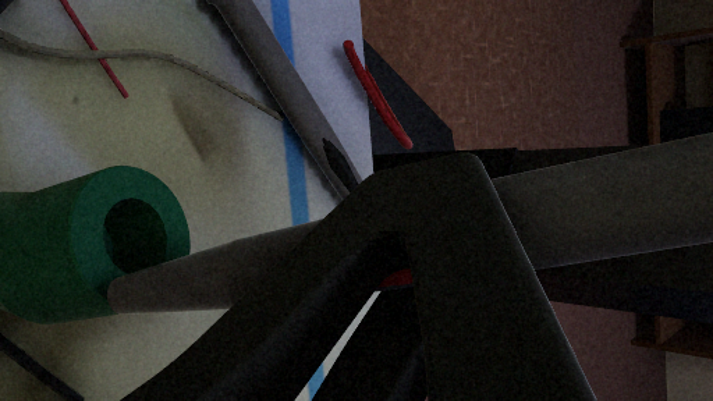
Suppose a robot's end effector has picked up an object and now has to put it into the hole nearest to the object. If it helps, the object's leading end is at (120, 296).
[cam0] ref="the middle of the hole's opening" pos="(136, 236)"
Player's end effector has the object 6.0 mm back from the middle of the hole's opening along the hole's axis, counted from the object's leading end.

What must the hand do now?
Tilt the object's tail end 3° nearer to the camera, pivoting on its leading end. Move the object 9.3 mm toward the top of the picture and 10.5 mm further from the camera. Then slide it straight in.
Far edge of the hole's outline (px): (166, 231)
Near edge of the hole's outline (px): (103, 242)
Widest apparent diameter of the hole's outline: 78 px
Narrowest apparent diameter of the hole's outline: 63 px
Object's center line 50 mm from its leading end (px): (405, 245)
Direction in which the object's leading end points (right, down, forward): [-0.87, 0.19, 0.45]
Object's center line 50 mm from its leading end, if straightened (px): (395, 248)
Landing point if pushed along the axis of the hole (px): (96, 300)
